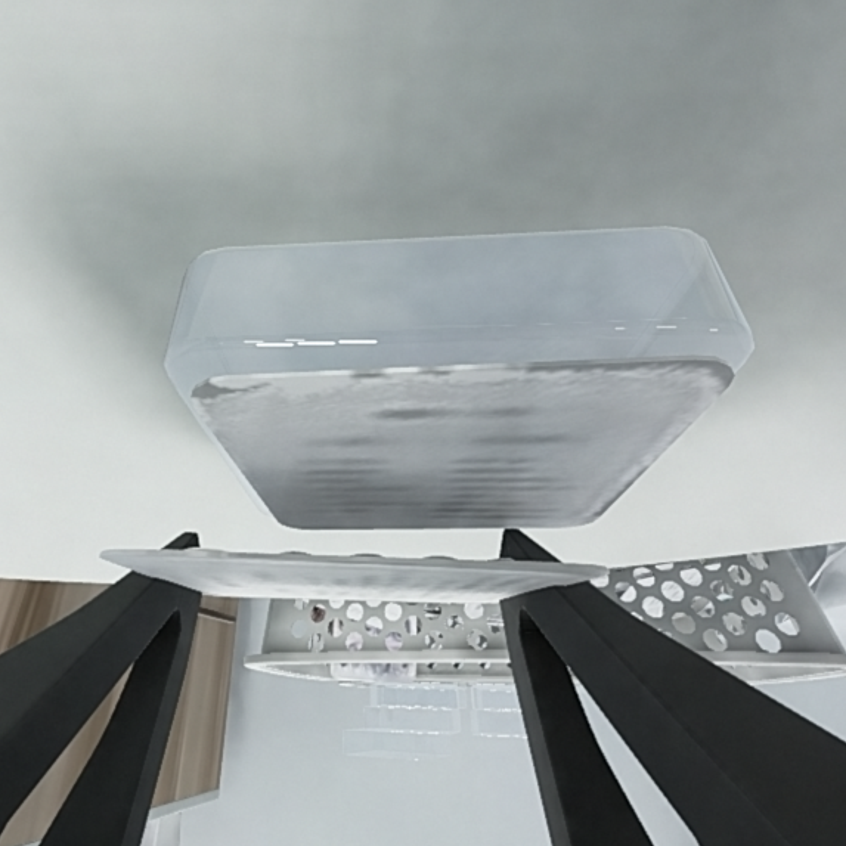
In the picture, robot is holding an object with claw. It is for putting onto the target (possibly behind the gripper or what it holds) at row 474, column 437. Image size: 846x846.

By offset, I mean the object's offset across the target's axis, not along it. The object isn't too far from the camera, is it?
Yes, it is.
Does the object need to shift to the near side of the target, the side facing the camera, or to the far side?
near
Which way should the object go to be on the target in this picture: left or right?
right
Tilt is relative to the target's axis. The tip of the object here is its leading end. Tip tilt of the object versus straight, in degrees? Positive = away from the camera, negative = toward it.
-5.0°
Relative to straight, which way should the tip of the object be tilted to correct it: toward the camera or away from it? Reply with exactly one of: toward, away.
away
